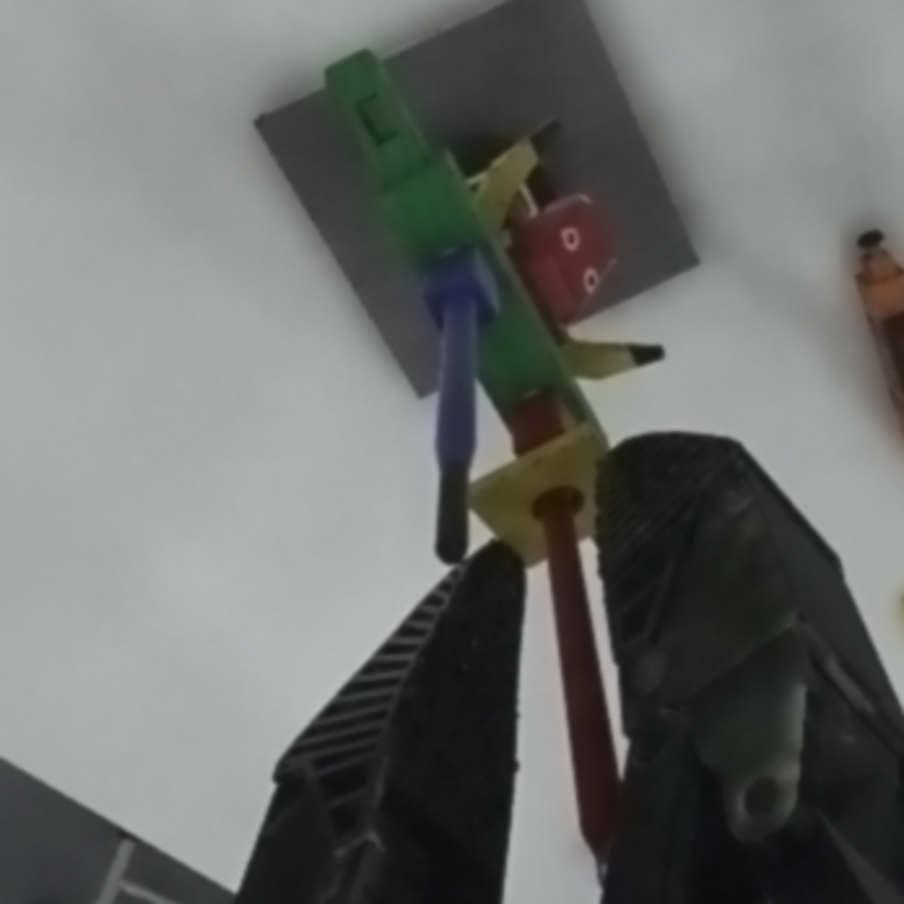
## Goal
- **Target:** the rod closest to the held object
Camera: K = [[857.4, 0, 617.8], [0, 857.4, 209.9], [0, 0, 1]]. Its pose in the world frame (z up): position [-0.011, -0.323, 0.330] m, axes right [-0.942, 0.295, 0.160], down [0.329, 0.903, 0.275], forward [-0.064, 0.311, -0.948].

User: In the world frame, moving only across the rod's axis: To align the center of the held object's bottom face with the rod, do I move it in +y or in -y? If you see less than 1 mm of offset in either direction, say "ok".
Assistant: ok

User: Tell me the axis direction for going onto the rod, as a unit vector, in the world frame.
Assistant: [0.00, 0.00, -1.00]

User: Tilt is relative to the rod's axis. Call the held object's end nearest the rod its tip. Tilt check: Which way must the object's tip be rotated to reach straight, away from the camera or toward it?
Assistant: The tip must be rotated 16° away from the camera.

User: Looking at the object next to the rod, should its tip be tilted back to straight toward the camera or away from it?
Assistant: Its tip should be tilted back away from the camera.

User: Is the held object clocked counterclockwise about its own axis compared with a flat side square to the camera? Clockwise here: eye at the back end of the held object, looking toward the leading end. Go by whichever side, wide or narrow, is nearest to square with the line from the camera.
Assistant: Yes

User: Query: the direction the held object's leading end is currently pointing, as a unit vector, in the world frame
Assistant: [0.03, -0.29, -0.96]

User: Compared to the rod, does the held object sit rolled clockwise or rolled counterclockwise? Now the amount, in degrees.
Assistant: 1 degree counterclockwise

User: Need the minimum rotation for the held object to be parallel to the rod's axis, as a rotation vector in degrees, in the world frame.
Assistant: [17, 2, 0]
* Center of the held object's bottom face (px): (554, 491)
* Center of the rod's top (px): (549, 459)
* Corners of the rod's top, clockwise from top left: (510, 451), (561, 424), (586, 467), (536, 493)
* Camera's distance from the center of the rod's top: 19.3 cm
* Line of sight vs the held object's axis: 51 degrees
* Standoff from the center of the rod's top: 12 mm
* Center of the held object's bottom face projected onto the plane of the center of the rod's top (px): (549, 460)
